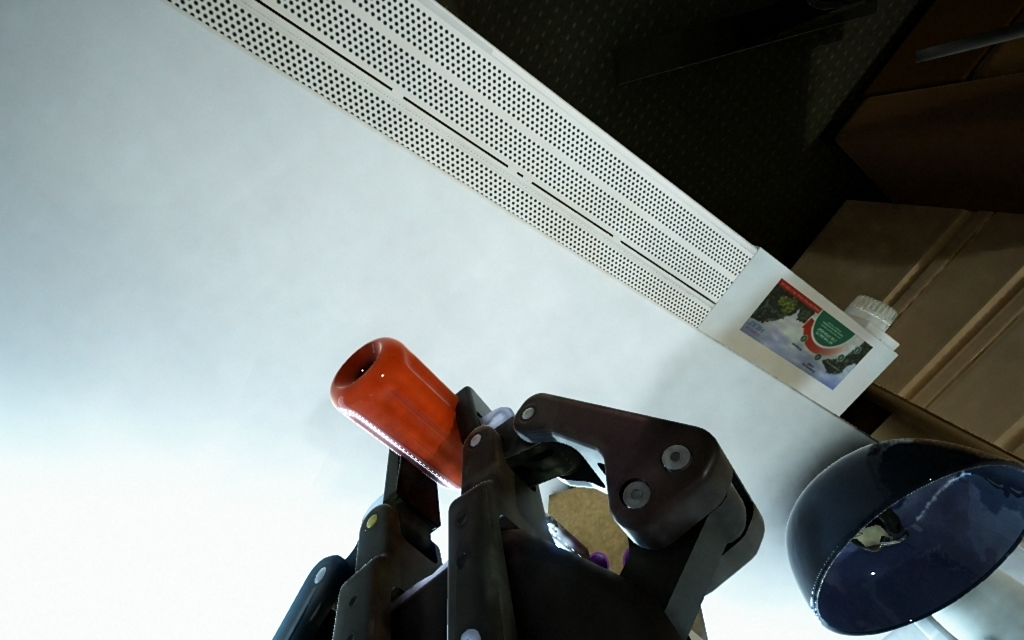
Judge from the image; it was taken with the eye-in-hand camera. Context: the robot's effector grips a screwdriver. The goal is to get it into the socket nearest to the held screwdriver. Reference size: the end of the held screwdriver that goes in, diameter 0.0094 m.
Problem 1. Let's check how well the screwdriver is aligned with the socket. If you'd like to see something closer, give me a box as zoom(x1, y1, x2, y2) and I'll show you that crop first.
zoom(540, 520, 640, 620)
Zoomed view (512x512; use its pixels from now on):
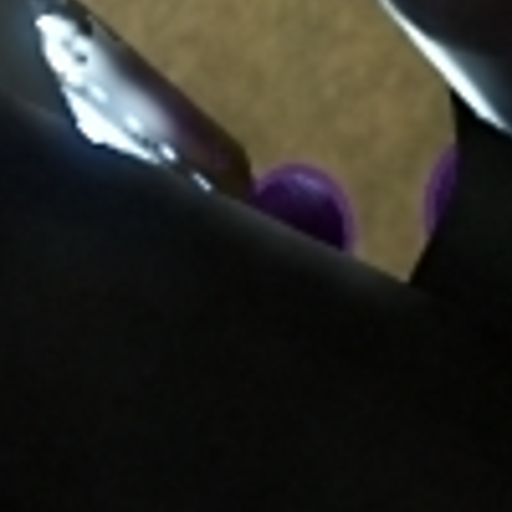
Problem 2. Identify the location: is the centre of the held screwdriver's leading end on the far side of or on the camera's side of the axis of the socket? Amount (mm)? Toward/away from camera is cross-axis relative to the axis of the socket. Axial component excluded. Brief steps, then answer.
Leading end at [255, 214], socket at [289, 245]
Gap along the axis ≈ 6.5 mm
Pushed straight in, it lands at [285, 238]
Its miss has a component of 6.6 px away from the camera
Scale that way ≈ 7.72 px/mm
Offset = 6.6 / 7.72 = 0.9 mm
Answer: Far side, 0.9 mm
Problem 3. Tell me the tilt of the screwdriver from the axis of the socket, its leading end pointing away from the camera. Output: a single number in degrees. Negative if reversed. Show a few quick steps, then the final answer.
If it were straight, the screwdriver would be seen about 38° from end-on
It's seen about 29° from end-on
Its rear end leans 38 - 29 = 9° towards the camera, so its leading end points away from the camera
Answer: 9
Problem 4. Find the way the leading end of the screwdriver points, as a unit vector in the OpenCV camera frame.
[0.52, 0.68, 0.51]
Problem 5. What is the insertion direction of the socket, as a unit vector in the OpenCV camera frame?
[0.62, 0.68, 0.39]
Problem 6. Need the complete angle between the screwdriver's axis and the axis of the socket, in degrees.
9°
